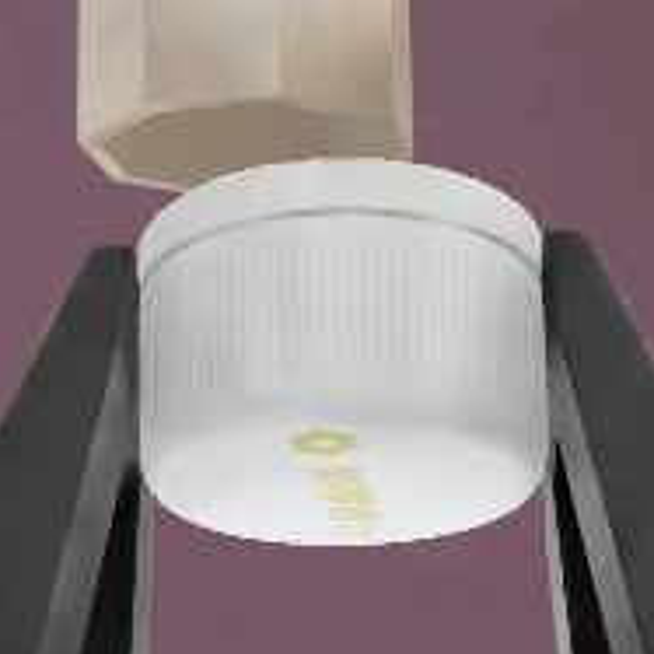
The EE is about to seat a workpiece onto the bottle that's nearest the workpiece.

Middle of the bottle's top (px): (248, 151)
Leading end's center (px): (341, 253)
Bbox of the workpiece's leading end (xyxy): [138, 157, 543, 333]
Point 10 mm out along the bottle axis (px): (249, 277)
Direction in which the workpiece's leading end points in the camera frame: [-0.01, -0.92, 0.40]
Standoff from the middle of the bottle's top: 7 mm
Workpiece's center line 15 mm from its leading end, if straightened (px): (345, 444)
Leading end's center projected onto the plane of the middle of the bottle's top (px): (339, 162)

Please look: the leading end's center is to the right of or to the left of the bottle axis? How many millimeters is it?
Right, 7 mm

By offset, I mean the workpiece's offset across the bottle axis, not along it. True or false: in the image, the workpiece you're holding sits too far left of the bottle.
False

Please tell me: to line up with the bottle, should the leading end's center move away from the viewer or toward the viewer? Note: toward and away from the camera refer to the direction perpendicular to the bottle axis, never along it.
Toward

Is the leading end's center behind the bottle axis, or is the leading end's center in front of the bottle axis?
Behind

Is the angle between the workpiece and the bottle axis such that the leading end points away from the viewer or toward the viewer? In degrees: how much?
Away, 11 degrees

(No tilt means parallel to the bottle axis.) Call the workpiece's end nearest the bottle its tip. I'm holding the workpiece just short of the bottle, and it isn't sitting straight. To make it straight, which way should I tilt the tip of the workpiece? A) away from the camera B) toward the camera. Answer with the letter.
B
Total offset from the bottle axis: 8 mm
